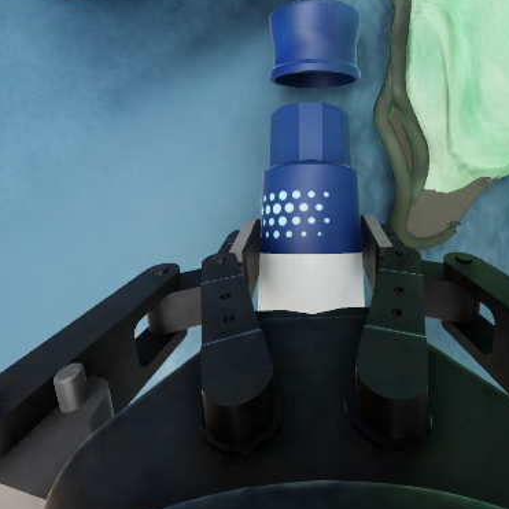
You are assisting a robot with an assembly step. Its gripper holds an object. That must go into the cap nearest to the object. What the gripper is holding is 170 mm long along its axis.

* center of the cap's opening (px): (315, 80)
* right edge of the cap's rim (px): (356, 80)
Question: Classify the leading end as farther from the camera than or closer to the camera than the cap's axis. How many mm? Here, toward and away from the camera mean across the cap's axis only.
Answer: Hard to tell from this view: somewhere between 2 mm closer and 13 mm farther. I'd look again from closer, or from another side.
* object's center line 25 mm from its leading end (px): (310, 163)
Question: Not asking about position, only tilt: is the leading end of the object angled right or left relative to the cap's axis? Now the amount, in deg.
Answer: 0 deg
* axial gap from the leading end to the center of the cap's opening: 20 mm
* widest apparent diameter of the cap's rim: 82 px
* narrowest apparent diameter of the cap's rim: 16 px
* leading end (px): (309, 118)
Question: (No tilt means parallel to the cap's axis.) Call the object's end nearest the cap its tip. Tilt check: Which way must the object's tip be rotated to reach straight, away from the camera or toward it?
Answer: The tip must be rotated 18° toward the camera.
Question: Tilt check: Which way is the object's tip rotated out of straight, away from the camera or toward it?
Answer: The tip is rotated 18° away from the camera.
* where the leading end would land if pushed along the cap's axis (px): (309, 80)
